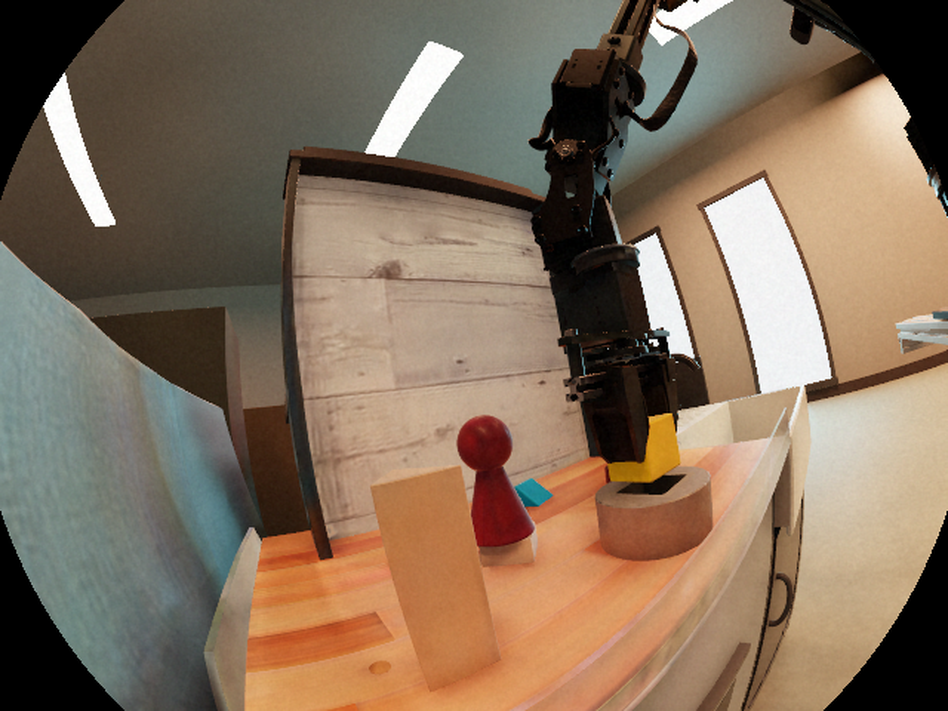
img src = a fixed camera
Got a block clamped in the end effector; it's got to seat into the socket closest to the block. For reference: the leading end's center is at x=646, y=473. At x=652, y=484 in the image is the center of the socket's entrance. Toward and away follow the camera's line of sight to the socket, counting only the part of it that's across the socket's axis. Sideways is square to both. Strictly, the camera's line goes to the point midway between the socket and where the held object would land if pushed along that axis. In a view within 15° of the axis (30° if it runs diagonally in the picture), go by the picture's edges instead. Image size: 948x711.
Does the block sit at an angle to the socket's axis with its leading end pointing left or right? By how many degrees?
1 deg right
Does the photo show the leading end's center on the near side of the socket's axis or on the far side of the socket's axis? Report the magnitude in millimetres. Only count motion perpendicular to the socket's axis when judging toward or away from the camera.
Hard to tell from this view: probably between 7.0 mm to the near side and 5.0 mm to the far side. I'd look again from closer, or from another side.
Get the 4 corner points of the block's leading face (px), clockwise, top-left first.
x=609, y=482, x=641, y=465, x=682, y=463, x=651, y=483
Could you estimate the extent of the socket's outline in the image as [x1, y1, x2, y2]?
[614, 474, 687, 494]
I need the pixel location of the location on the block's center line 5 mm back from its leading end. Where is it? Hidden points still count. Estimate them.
x=644, y=464
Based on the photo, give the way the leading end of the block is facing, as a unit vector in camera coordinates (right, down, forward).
[0.20, 0.96, -0.18]
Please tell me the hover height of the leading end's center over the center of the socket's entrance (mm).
6.3
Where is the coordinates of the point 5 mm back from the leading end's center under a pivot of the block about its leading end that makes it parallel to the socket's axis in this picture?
x=645, y=464
